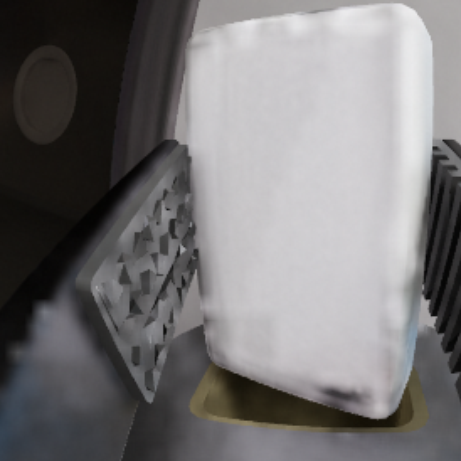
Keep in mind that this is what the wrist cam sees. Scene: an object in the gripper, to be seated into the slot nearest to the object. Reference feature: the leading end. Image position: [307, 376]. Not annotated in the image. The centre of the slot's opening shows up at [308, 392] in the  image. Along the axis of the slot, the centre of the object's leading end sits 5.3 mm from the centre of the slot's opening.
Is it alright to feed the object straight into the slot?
Not yet. Roll the object 20° counterclockwise, as seen from its tail end. Then slide it straight in.
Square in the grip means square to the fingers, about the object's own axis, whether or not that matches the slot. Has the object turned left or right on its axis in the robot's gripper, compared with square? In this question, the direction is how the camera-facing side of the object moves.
Left
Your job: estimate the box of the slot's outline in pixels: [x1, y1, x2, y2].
[196, 357, 416, 426]
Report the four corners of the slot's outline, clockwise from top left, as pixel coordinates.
[226, 357], [404, 364], [416, 426], [196, 413]
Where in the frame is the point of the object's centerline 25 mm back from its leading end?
[306, 271]
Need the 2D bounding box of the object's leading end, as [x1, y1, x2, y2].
[209, 334, 408, 427]
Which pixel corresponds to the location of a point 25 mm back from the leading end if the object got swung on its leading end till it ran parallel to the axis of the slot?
[304, 270]
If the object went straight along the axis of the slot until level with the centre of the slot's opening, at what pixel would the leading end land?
[308, 394]
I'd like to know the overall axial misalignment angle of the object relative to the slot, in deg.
1
